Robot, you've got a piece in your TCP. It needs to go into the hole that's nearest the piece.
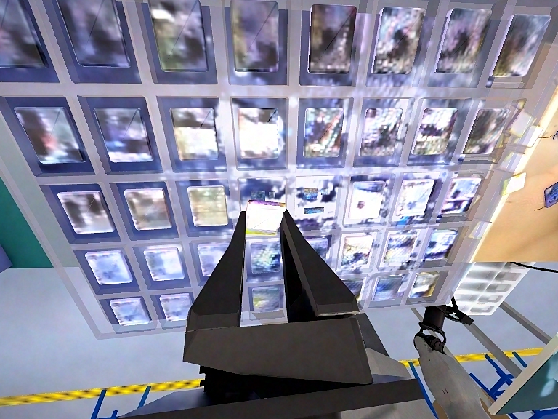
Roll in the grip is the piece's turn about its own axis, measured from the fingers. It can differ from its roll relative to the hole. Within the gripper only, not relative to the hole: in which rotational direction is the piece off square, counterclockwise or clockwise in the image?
Clockwise

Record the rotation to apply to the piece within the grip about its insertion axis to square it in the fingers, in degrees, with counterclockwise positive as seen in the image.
+7°

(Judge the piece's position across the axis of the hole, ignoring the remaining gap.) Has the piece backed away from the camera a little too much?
Yes

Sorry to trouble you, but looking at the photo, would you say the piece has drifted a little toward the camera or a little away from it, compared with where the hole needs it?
away

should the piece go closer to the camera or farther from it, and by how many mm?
closer to the camera, 2 mm

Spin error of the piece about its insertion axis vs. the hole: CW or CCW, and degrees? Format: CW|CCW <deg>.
CW 11

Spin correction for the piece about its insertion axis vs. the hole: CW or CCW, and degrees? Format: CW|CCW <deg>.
CCW 11

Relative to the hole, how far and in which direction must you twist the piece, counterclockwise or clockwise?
Twist it 11° counterclockwise.

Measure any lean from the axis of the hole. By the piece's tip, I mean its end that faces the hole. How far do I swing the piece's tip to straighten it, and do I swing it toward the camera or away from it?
22°, away from the camera

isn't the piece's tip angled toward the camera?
yes

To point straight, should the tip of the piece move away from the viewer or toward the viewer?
away
